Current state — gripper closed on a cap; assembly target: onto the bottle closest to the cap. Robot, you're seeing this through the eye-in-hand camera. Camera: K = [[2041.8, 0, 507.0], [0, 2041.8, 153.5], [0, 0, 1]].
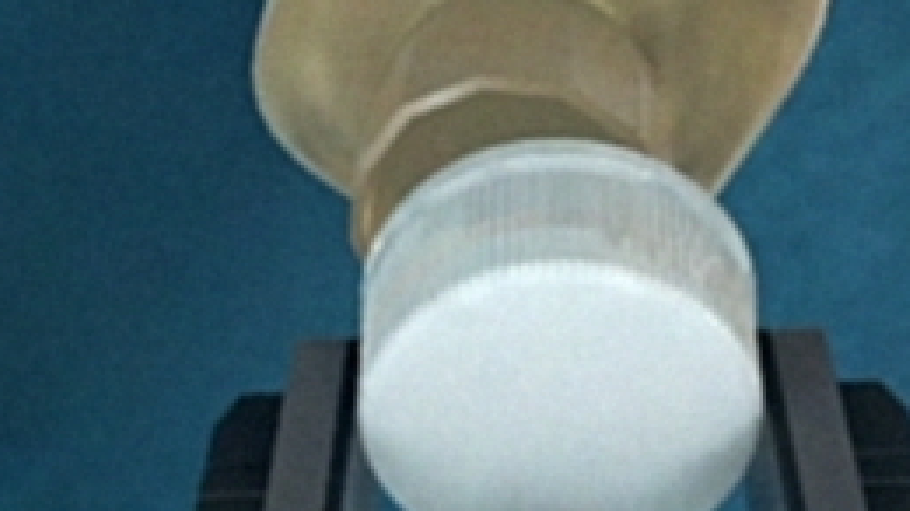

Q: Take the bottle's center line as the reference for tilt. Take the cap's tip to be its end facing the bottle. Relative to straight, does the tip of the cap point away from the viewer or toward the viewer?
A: toward

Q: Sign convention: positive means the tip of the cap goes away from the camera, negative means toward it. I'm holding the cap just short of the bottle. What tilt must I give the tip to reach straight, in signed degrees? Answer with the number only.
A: 5

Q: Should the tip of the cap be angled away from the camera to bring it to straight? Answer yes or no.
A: yes

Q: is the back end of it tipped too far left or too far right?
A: right

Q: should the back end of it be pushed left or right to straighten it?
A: left

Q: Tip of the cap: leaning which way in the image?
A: Left

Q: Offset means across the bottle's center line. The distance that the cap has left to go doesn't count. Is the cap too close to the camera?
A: No.

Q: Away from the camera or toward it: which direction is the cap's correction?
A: Toward the camera.

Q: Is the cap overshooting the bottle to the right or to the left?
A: right

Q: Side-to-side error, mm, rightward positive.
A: 5.5 mm
